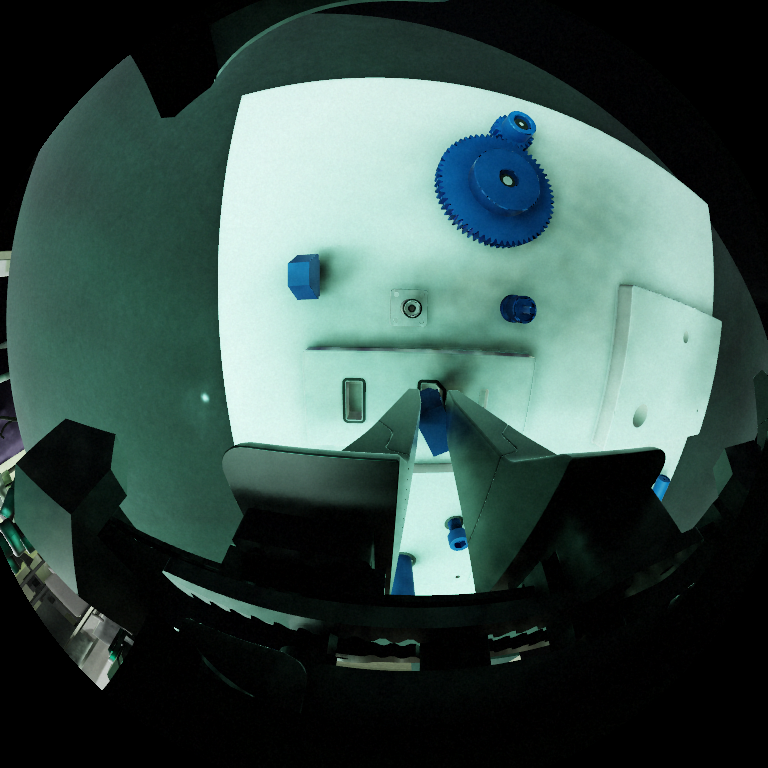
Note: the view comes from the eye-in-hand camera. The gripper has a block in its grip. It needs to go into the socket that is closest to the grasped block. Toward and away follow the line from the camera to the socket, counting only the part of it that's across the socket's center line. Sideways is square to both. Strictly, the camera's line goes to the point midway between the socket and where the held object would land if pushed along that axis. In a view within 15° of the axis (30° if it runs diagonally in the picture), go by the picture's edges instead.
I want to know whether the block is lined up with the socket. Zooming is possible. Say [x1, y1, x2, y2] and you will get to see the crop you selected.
[390, 340, 490, 440]
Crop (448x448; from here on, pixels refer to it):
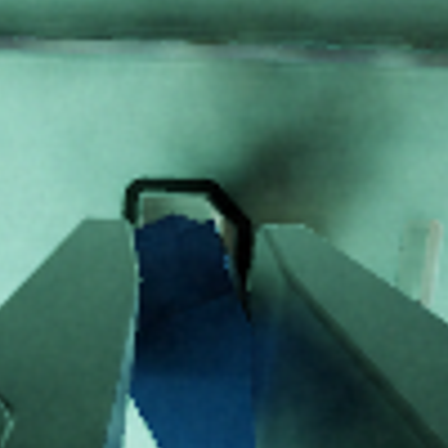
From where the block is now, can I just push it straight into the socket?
Not yet. Swing the block's back end 6 degrees right and 3 degrees towards the camera, pivoting on its leading end. Then push it straight in.
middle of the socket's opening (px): (183, 279)
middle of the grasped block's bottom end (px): (188, 284)
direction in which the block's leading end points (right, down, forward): [0.06, -0.37, 0.93]
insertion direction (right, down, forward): [-0.01, -0.28, 0.96]
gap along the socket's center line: 2.9 mm
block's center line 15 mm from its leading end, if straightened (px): (213, 338)
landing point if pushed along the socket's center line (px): (183, 275)
